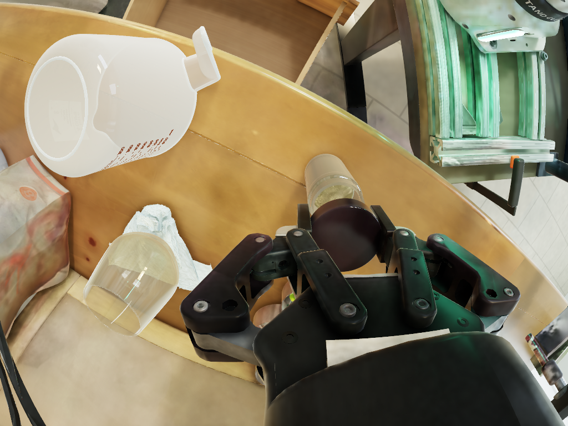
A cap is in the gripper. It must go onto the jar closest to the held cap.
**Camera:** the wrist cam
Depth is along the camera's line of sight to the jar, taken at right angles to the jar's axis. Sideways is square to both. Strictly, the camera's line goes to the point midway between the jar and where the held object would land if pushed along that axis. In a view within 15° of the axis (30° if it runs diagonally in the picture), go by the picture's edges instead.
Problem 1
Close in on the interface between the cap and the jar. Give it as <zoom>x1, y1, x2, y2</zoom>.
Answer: <zoom>290, 160, 420, 290</zoom>
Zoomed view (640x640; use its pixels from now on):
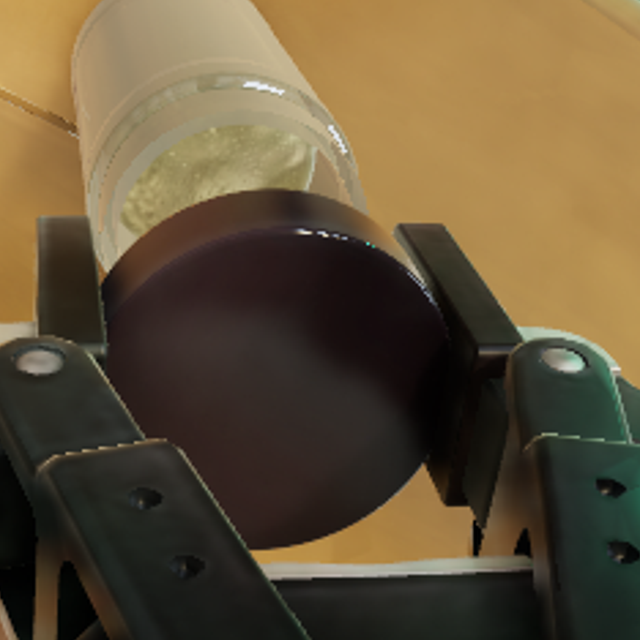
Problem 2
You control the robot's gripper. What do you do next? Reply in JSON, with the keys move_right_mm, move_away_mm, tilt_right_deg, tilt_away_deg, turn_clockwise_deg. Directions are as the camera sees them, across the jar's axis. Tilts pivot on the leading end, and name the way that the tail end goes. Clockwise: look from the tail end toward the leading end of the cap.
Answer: {"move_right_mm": 2.4, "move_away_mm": -2.7, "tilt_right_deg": 0, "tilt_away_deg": 0, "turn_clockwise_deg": 0}
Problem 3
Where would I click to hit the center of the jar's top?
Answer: (237, 239)
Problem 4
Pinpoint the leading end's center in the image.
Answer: (258, 353)
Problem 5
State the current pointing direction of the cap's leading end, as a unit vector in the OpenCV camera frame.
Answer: [0.04, -0.42, 0.91]
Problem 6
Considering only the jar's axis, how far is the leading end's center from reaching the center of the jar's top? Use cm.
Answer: 2.71 cm
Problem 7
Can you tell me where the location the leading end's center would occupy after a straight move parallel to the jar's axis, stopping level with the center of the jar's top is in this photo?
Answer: (227, 261)
